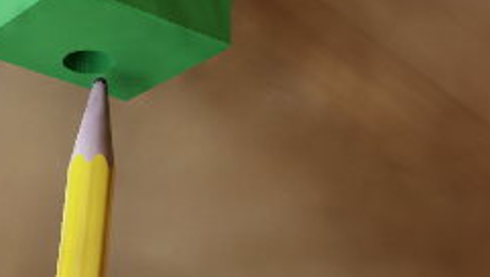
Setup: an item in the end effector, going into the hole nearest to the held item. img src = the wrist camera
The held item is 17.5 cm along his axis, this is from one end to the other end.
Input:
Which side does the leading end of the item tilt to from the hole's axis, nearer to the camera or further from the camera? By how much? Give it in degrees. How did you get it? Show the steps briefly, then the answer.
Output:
If it were straight, the item would be seen about 65° from end-on
It's seen about 56° from end-on
Its rear end leans 65 - 56 = 9° nearer to the camera, so its leading end points further from the camera
=> 9 degrees further
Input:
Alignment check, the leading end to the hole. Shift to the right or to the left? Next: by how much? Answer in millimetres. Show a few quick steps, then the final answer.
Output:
Leading end at [101, 78], hole at [89, 62]
Gap along the axis ≈ 1.7 mm
Pushed straight in, it lands at [101, 68]
Its miss has a component of 12.5 px to the right
Scale that way ≈ 6.37 px/mm
Offset = 12.5 / 6.37 = 2.0 mm
=> 2.0 mm left
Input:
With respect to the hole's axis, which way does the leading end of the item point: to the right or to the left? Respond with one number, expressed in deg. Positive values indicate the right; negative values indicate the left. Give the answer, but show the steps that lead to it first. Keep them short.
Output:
Leading end at [101, 78]
20 mm back along its center line: [88, 189]
If it were straight, that would be at [96, 198]
The difference has a component of 8.6 px to the left
At about 6.65 px/mm, that's 8.6 / 6.65 = 1.3 mm
Its rear end leans asin(1.3 / 20) = 4° that way, so its leading end points to the right
=> 4
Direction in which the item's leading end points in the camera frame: [0.08, -0.86, 0.50]
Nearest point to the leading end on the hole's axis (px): [88, 72]
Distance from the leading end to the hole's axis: 2.8 mm
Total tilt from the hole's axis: 10 degrees
